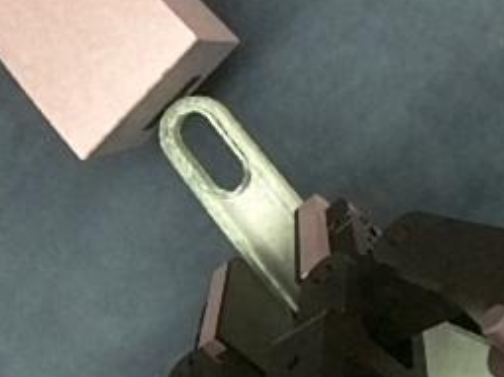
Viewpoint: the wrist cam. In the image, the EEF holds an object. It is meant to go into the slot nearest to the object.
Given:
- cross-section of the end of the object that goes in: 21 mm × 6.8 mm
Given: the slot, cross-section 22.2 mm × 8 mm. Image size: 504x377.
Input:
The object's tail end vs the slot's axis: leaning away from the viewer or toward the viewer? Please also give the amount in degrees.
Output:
1° toward
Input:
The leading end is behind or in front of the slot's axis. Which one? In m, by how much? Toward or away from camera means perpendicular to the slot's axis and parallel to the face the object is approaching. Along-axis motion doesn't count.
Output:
Unclear from this view: probably between 0.011 m in front and 0.000 m. I'd look again from closer, or from another side.
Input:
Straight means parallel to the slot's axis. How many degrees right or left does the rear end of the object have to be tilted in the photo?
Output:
6° right.
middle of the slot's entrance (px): (171, 103)
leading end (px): (175, 104)
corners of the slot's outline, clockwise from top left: (193, 76), (203, 75), (152, 128), (140, 131)
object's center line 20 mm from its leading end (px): (218, 161)
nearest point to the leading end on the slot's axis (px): (175, 107)
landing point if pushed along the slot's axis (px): (171, 100)
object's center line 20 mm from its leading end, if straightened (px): (224, 157)
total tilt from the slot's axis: 6°
